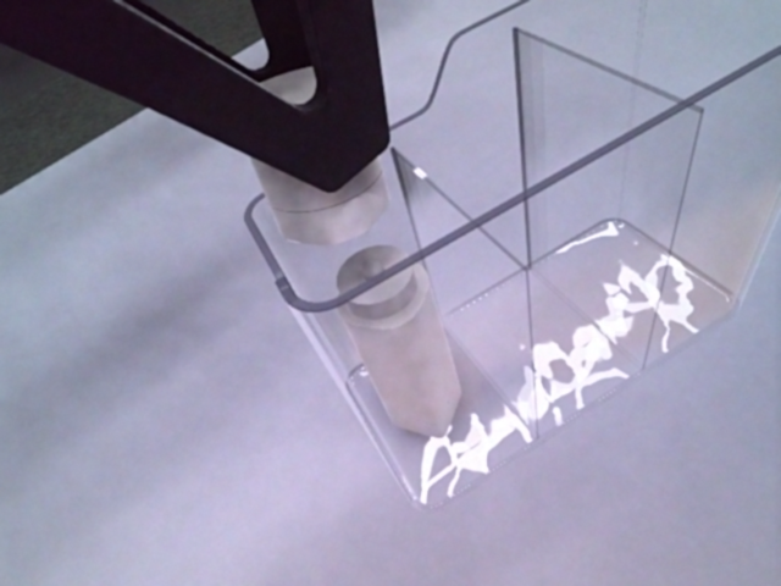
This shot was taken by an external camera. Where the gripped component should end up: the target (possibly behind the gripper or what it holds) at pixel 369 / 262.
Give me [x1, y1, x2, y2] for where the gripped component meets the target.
[210, 80, 480, 350]
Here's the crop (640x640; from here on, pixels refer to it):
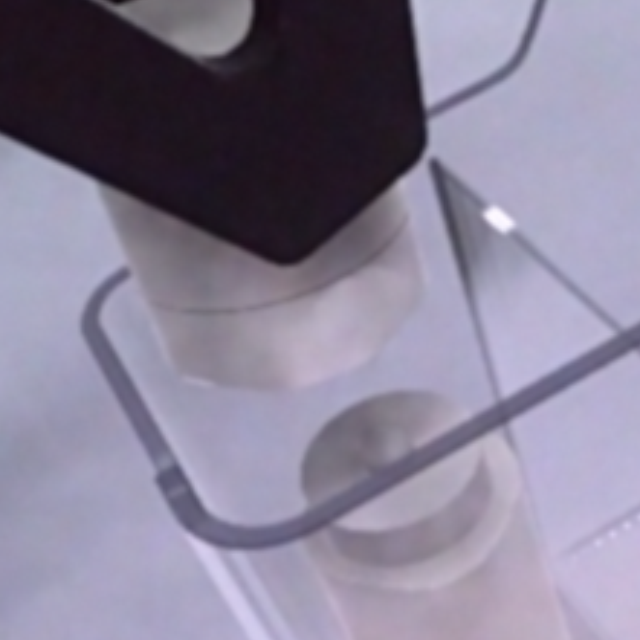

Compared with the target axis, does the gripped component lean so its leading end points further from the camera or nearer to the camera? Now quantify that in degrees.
10° nearer

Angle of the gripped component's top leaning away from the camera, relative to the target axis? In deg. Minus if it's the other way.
10

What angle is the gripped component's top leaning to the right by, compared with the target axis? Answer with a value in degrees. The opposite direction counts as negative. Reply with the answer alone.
4

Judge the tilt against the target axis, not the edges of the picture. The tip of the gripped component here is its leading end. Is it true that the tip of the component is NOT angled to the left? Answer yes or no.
no

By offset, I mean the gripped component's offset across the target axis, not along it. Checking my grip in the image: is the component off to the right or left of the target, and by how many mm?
Left, 3 mm

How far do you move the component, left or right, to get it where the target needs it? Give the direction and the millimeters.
3 mm right

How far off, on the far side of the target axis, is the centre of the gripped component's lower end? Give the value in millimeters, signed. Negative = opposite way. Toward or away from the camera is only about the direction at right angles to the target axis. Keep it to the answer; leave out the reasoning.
0

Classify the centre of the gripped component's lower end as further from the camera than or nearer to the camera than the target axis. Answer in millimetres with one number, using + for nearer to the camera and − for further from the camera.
0

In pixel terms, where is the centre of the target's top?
(379, 431)

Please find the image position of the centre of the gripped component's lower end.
(296, 315)

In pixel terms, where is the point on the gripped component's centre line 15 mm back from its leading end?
(245, 158)

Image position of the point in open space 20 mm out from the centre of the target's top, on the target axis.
(320, 278)

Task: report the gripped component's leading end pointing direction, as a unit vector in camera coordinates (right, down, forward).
[0.22, 0.76, 0.61]

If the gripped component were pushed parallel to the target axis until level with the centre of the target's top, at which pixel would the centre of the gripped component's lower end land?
(351, 446)

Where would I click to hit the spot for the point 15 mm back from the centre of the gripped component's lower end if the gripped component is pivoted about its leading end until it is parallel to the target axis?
(238, 176)
